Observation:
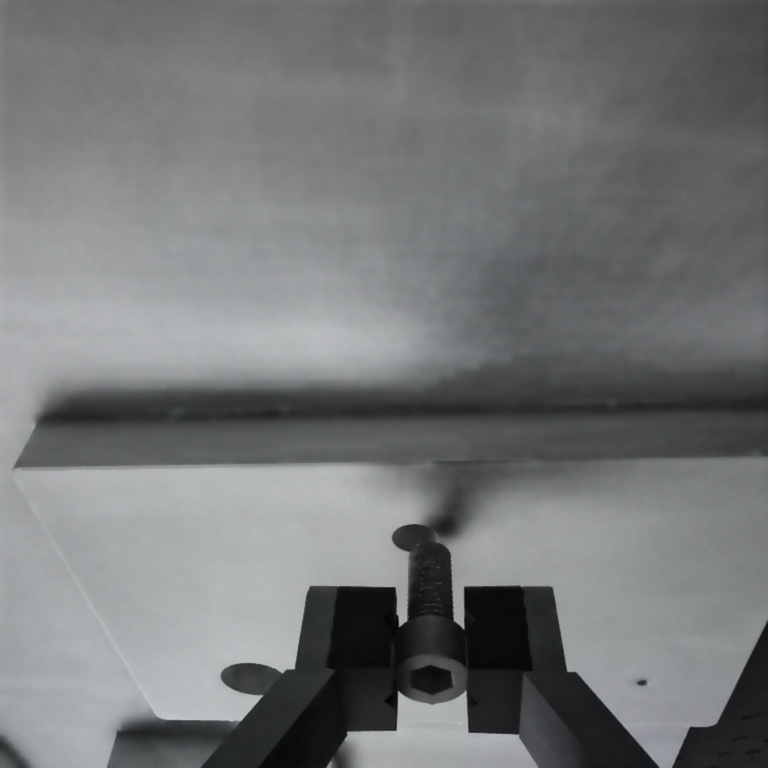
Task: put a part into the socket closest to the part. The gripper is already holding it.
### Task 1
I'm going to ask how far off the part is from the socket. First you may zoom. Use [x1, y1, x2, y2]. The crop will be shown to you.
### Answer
[310, 440, 560, 690]
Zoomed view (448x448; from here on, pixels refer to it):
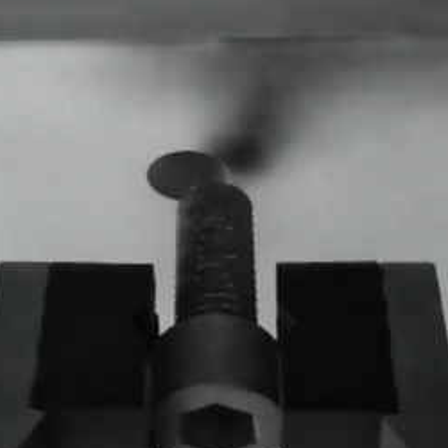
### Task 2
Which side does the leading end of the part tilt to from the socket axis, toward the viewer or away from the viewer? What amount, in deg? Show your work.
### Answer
If it were straight, the part would be seen about 55° from end-on
It's seen about 44° from end-on
Its rear end leans 55 - 44 = 11° toward the viewer, so its leading end points away from the viewer
Final answer: 11° away
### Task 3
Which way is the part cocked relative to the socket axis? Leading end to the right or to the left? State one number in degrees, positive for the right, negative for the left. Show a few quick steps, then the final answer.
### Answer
Leading end at [214, 206]
20 mm back along its center line: [216, 356]
If it were straight, that would be at [214, 378]
The difference has a component of 1.9 px to the right
At about 10.38 px/mm, that's 1.9 / 10.38 = 0.2 mm
Its rear end leans asin(0.2 / 20) = 1° that way, so its leading end points to the left
Final answer: -1
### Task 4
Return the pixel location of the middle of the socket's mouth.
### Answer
[188, 177]
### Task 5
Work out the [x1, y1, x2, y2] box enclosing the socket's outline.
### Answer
[147, 152, 229, 201]
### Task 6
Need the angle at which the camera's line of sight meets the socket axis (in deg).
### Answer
54
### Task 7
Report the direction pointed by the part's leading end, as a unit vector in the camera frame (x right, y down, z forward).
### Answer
[0.04, -0.52, 0.85]
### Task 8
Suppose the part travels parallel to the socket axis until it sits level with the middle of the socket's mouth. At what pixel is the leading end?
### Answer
[214, 177]
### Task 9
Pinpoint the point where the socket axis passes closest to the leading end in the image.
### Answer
[188, 206]
